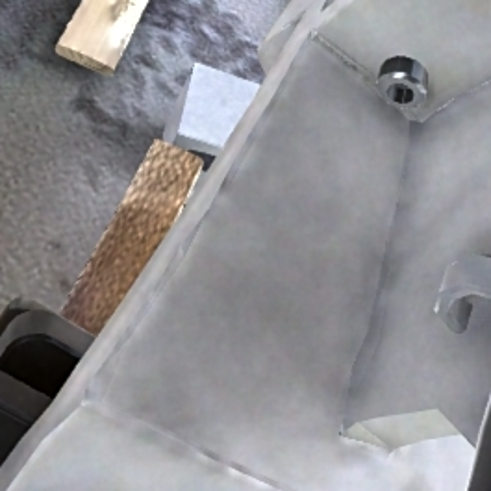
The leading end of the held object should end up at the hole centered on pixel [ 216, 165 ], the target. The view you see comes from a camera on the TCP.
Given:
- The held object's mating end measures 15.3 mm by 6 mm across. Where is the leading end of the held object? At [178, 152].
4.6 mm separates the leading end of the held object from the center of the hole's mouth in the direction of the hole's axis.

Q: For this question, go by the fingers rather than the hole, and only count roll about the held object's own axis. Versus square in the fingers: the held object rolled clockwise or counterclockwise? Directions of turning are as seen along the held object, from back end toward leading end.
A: counterclockwise
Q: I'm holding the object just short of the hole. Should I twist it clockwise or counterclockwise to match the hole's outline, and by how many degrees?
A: Clockwise, 10 degrees.
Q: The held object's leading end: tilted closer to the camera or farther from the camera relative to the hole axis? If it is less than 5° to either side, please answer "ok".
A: closer
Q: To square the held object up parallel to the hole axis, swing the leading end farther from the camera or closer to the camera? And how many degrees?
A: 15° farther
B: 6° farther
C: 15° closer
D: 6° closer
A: B
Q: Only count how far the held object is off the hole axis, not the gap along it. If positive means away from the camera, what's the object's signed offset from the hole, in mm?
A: -10.1 mm
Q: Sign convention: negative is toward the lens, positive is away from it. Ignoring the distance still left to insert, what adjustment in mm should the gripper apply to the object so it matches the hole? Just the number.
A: 10.1
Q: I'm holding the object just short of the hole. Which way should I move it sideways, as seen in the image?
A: Right.
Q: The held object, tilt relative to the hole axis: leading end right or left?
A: right
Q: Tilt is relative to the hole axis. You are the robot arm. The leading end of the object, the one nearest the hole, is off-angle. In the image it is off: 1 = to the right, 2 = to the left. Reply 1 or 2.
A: 1
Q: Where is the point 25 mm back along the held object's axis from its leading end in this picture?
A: [140, 228]
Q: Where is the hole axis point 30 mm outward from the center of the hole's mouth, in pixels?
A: [197, 256]
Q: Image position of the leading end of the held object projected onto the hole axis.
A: [213, 178]
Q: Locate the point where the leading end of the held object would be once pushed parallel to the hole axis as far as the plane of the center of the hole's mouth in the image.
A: [182, 139]
